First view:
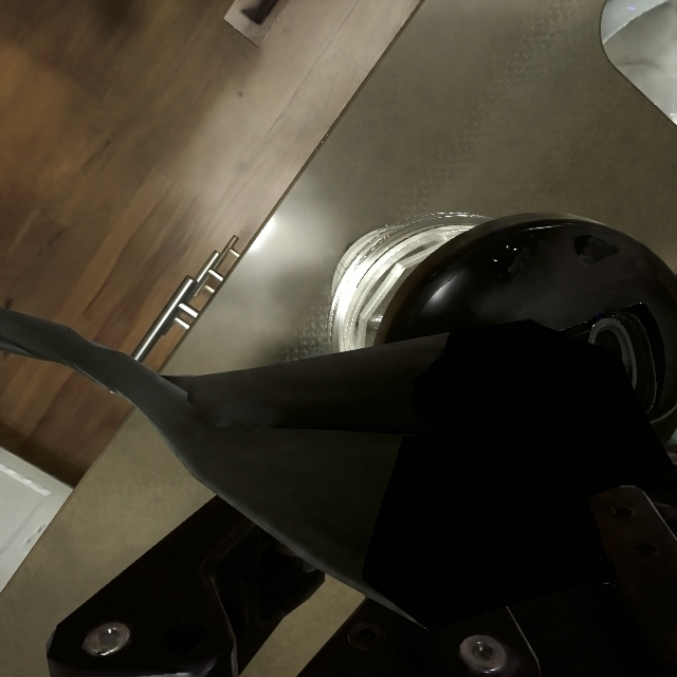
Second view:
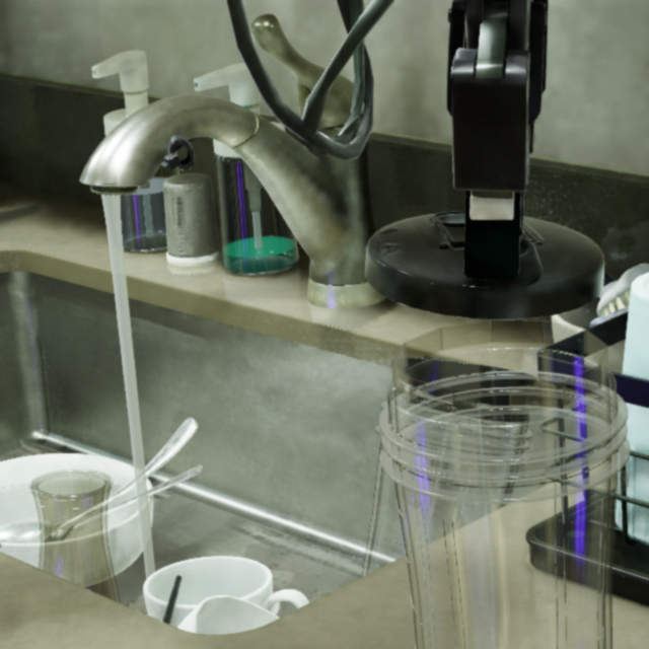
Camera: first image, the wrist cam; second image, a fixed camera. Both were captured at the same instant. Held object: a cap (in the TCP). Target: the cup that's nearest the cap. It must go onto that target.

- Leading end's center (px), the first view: [524, 369]
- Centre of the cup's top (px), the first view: [476, 359]
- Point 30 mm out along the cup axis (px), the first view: [506, 385]
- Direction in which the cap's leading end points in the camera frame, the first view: [-0.07, -0.33, 0.94]
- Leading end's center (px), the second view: [483, 278]
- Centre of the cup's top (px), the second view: [499, 353]
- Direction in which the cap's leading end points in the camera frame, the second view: [-0.03, 0.93, 0.36]
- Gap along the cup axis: 31.3 mm
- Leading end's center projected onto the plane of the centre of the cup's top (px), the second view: [487, 349]
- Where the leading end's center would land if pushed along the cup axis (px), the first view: [490, 345]
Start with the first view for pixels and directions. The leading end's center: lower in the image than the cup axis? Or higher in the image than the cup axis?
Higher
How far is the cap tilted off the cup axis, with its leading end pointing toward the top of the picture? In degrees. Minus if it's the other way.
6
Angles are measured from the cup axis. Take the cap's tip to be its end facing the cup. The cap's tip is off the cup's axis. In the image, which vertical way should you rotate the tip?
Down
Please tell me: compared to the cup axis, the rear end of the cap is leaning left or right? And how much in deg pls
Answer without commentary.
Left, 2°
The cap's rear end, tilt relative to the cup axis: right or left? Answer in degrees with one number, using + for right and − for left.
-2
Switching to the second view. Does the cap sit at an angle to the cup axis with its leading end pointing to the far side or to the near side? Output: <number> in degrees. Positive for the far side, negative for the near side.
2
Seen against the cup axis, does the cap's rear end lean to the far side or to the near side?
Near side
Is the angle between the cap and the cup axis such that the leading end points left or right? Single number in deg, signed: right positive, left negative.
-6
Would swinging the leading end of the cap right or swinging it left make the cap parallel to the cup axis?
Right
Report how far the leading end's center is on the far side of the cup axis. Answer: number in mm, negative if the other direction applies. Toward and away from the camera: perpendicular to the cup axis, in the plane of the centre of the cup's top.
5.3
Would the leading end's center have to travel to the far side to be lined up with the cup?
No
